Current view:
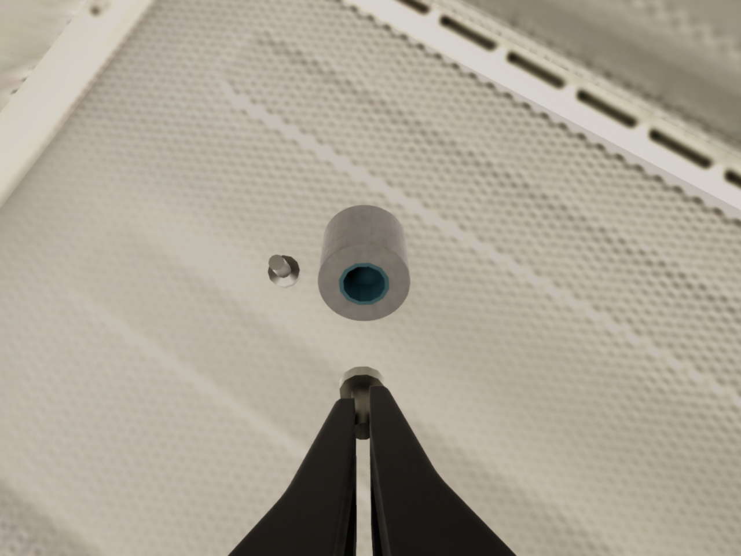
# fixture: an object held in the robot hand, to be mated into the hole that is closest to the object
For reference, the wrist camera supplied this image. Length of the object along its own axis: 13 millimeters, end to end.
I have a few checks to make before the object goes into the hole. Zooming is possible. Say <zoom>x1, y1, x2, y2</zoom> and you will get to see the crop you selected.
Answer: <zoom>260, 220, 510, 470</zoom>
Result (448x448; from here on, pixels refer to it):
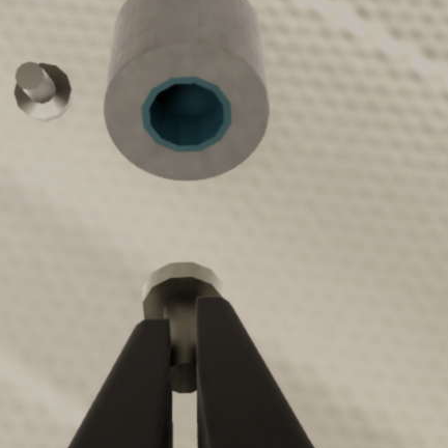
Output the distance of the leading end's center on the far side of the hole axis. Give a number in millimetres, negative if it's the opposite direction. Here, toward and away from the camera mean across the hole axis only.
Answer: 2.4
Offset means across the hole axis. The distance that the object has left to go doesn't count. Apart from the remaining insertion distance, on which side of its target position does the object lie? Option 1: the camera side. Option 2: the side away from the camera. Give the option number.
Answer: 2
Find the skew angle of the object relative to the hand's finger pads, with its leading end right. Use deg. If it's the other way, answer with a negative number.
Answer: 0
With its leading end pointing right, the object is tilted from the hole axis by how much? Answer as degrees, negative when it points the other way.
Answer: -1
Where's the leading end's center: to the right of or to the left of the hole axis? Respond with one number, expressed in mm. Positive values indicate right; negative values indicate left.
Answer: -0.2
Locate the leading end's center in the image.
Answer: (183, 292)
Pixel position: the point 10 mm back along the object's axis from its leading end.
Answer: (184, 357)
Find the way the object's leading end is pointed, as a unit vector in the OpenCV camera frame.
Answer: [-0.02, -0.52, 0.85]
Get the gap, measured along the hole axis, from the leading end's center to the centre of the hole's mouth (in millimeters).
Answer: 32.9 mm
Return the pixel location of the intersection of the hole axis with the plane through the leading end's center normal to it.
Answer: (185, 276)
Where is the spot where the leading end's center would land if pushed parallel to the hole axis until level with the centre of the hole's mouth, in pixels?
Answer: (185, 130)
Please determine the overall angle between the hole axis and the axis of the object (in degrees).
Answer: 1°
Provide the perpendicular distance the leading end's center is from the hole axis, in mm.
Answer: 2.5 mm
